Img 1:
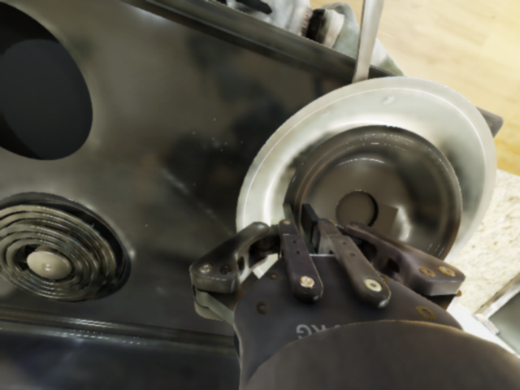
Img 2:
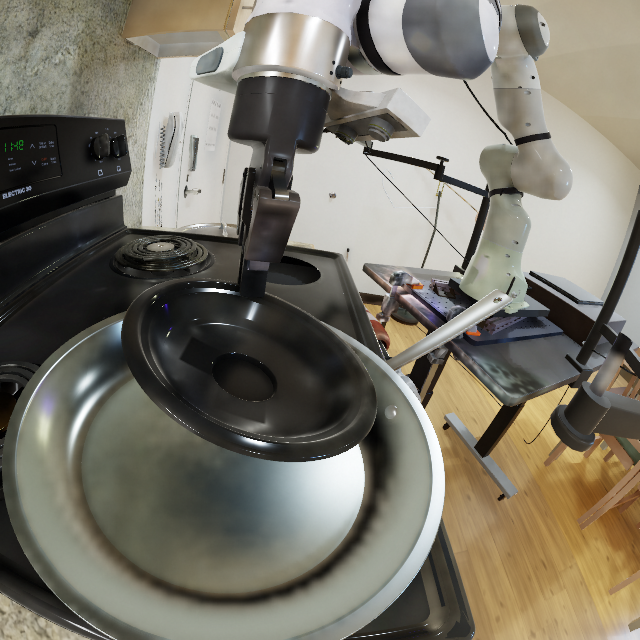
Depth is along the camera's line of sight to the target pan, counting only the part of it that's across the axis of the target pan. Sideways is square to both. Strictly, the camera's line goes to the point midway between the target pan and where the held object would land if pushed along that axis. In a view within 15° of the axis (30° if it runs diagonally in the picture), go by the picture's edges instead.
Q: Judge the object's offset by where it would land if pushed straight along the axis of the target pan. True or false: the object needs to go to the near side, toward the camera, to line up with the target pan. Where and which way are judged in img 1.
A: False
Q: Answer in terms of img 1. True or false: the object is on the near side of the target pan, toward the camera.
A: True
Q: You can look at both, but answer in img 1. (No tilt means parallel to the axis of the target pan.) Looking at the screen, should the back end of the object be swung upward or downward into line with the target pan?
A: downward
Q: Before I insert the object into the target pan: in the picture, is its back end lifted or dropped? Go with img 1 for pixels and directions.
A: Lifted
